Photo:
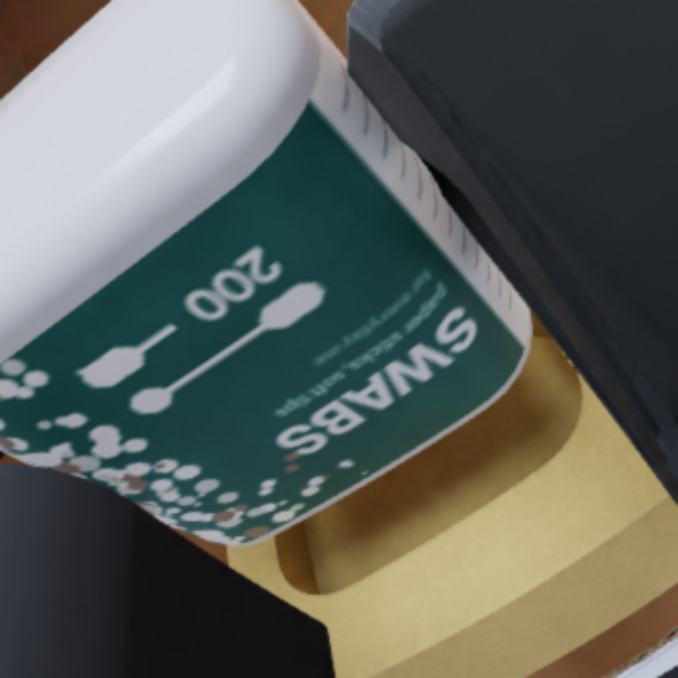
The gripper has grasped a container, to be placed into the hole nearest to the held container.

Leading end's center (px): x=332, y=374
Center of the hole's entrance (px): x=409, y=446
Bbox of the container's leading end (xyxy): [175, 207, 532, 546]
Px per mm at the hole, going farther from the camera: 3.8
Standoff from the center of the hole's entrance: 27.5 mm
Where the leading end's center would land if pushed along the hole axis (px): x=421, y=452
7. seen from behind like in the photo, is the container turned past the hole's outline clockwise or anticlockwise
clockwise
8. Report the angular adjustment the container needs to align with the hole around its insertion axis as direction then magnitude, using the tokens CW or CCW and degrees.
CCW 2
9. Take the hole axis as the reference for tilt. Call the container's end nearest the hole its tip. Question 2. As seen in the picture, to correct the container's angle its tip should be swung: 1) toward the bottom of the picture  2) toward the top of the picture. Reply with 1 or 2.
1
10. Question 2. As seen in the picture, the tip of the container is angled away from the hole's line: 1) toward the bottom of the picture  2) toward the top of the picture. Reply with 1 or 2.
2
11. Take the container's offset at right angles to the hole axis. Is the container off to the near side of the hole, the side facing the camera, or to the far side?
near
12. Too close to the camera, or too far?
Too close.
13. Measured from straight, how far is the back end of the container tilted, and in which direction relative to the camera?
12°, toward the camera
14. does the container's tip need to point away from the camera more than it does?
no
